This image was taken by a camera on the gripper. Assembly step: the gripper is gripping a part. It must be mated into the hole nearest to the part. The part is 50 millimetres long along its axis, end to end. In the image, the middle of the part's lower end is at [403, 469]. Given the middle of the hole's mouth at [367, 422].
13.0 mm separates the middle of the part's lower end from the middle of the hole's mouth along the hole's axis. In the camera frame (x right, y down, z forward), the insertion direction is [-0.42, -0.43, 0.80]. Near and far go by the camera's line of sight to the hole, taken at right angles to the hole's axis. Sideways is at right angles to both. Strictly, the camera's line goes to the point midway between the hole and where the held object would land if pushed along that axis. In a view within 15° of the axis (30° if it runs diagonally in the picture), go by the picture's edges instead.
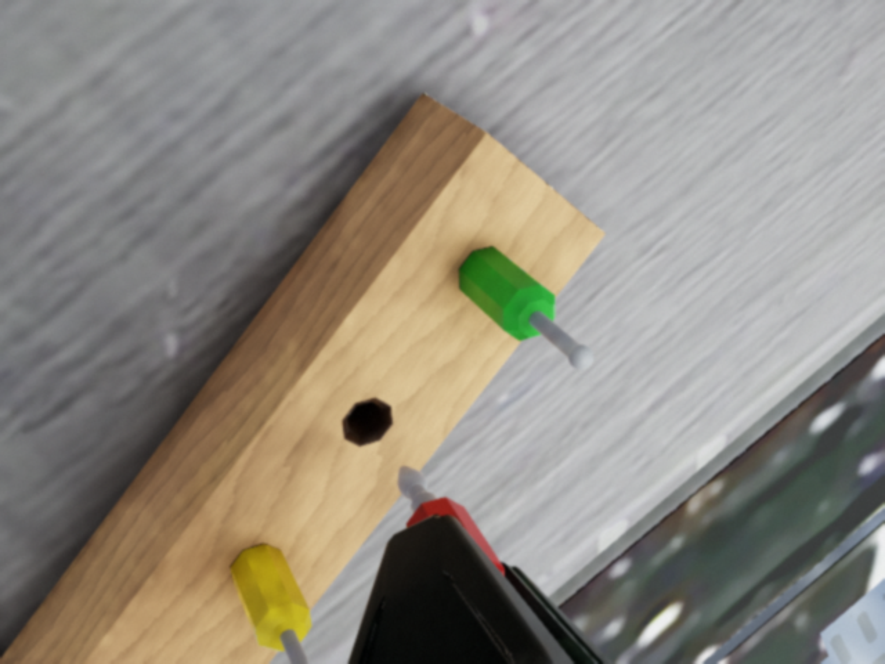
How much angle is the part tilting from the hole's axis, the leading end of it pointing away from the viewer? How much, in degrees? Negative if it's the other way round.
+8
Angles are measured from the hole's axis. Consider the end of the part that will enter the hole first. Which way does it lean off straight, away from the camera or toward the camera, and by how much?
Away from the camera, 8°
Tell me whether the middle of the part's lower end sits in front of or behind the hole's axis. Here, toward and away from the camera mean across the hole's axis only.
behind
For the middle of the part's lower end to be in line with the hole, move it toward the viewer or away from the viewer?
toward
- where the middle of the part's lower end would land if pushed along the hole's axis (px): [374, 428]
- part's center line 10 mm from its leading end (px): [421, 500]
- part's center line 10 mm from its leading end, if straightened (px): [428, 504]
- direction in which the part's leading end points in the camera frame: [-0.31, -0.36, 0.88]
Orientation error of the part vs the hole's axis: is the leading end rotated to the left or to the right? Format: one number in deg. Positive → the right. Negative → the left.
+3
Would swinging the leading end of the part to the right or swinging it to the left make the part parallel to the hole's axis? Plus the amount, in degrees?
3° left
